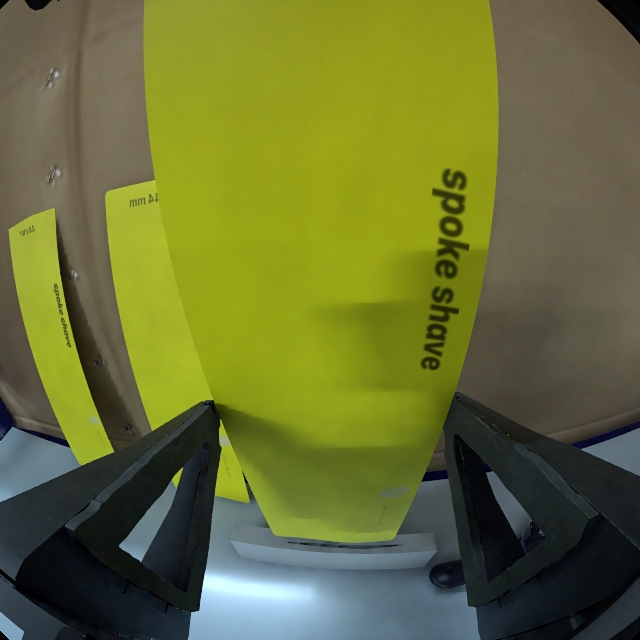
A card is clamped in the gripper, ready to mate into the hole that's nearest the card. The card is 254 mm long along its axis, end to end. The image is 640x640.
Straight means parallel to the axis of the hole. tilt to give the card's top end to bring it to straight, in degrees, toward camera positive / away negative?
-3.9°
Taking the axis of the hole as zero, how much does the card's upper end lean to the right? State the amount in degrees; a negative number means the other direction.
-0.8
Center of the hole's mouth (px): [345, 546]
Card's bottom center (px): [333, 540]
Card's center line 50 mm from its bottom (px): [333, 511]
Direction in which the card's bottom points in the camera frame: [0.04, 0.86, 0.51]
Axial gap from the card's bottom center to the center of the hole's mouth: 12 mm
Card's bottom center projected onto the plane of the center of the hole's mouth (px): [333, 547]
